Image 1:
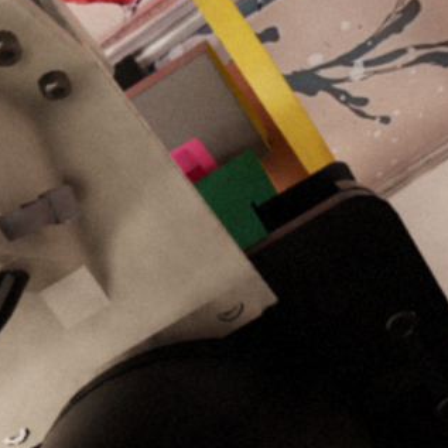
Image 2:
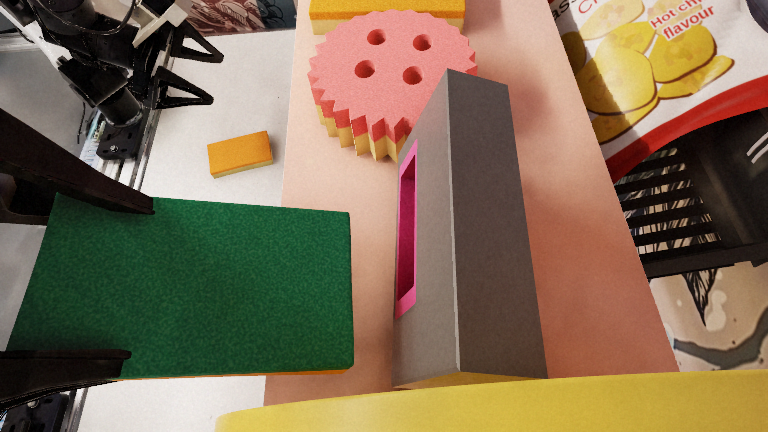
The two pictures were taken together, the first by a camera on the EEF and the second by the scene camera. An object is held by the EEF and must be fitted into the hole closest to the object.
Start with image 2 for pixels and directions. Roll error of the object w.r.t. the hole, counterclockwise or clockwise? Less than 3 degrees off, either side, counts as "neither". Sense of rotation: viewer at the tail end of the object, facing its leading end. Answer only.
neither
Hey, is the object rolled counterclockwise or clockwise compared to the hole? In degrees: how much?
Clockwise, 1.1 degrees
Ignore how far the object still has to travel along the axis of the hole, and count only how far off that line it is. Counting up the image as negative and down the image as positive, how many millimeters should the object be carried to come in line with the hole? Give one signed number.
-33.7 mm
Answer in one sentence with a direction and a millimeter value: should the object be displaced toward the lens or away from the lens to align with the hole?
It should be displaced 3.7 mm away from the lens.
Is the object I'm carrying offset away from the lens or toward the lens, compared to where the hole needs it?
It's offset toward the lens.
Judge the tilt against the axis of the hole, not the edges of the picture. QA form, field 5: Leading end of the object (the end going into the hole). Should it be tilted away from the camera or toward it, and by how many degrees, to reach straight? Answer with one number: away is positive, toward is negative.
-3.6°
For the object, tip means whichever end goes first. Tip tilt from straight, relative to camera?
3.6° away from the camera.
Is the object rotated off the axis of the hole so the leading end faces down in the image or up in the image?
Up
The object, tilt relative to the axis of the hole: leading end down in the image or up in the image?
Up
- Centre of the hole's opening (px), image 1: (147, 192)
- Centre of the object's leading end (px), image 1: (205, 197)
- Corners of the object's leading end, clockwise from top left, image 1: (137, 216), (251, 146), (272, 179), (161, 246)
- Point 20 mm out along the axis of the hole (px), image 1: (143, 210)
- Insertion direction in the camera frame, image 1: [-0.06, -0.43, 0.90]
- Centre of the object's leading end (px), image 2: (347, 290)
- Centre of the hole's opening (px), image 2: (406, 225)
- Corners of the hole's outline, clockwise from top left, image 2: (415, 153), (414, 288), (397, 301), (400, 176)
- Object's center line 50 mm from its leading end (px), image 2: (227, 288)
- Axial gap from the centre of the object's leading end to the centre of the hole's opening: 24.0 mm
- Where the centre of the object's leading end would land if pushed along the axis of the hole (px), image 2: (398, 297)
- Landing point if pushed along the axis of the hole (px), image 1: (205, 177)
